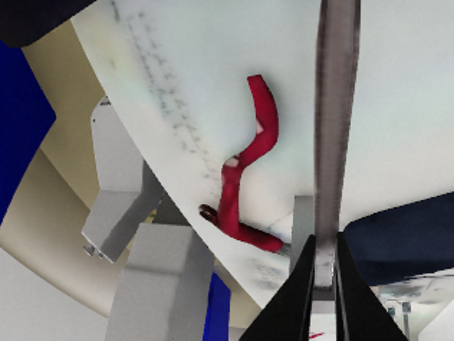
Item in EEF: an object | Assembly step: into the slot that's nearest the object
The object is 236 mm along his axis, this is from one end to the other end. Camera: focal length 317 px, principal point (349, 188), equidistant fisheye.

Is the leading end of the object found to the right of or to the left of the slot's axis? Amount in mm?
right, 0.2 mm

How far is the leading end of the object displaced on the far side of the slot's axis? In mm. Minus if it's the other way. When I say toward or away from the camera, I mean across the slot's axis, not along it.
2.2

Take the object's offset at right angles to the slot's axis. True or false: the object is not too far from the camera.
False

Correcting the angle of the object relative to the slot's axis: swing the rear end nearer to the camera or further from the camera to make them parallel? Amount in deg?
further, 1 deg

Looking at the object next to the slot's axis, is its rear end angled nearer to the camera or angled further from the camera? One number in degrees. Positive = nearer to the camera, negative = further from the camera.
1

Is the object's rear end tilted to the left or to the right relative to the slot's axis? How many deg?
right, 1 deg
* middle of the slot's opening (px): (323, 289)
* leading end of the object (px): (323, 284)
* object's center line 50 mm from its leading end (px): (324, 256)
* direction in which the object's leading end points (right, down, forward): [-0.09, 0.59, 0.80]
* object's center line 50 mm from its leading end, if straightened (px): (323, 254)
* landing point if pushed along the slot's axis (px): (323, 286)
